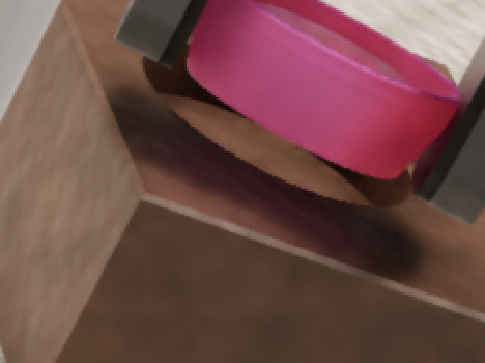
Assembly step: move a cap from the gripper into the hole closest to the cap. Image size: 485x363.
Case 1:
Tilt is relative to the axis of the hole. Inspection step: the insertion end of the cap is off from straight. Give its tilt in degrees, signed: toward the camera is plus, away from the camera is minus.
9°
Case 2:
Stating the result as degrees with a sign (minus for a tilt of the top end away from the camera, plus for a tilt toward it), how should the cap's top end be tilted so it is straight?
+9°
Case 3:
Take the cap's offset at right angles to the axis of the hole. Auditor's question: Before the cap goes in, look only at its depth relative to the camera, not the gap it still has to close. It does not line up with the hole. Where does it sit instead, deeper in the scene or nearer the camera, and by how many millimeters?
Nearer the camera, 17.7 mm
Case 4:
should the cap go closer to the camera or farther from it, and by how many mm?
farther from the camera, 17.7 mm
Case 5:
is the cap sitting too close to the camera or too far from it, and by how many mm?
too close to the camera, 17.7 mm
